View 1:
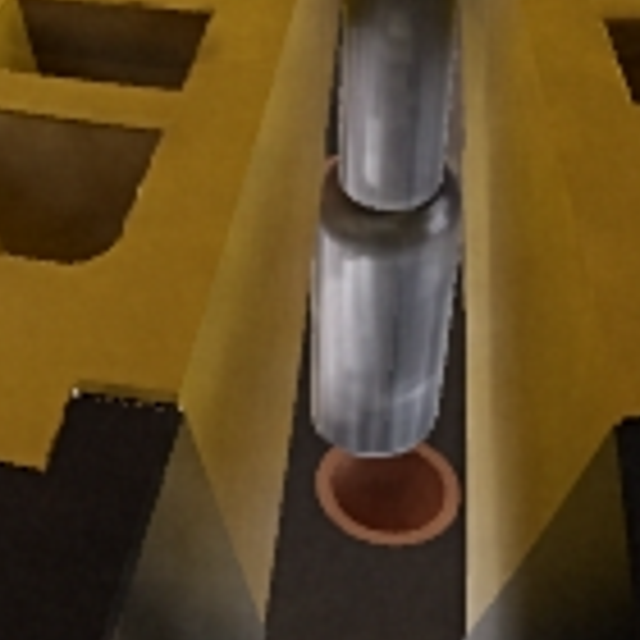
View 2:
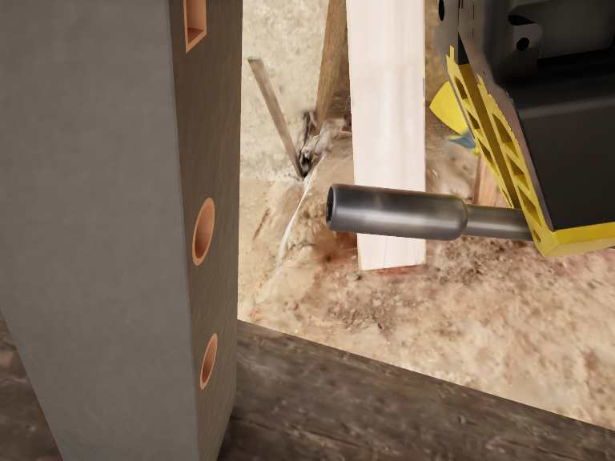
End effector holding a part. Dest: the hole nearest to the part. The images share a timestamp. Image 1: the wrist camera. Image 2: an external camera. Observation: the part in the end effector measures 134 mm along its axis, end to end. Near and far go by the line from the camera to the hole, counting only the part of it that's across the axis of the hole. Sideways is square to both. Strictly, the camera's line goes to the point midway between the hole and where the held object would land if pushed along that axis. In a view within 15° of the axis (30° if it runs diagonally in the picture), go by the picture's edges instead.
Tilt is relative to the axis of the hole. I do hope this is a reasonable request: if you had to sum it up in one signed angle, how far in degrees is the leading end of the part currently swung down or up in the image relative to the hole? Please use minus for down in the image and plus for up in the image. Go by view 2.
-6°
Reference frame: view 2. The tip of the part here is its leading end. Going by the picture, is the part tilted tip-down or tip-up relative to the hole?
tip-down
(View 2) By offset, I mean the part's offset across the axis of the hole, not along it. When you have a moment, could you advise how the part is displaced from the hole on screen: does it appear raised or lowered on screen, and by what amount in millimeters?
Raised, 13.2 mm
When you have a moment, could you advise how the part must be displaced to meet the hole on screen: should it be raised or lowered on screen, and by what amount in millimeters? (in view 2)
Lowered, 13.2 mm
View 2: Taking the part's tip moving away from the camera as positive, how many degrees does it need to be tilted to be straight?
11°
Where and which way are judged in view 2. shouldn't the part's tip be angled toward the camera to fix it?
no
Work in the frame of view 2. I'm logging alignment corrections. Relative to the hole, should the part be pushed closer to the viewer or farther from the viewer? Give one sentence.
It should be pushed closer to the viewer.
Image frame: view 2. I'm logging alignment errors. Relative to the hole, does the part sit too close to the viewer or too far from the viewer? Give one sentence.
It sits too far from the viewer.
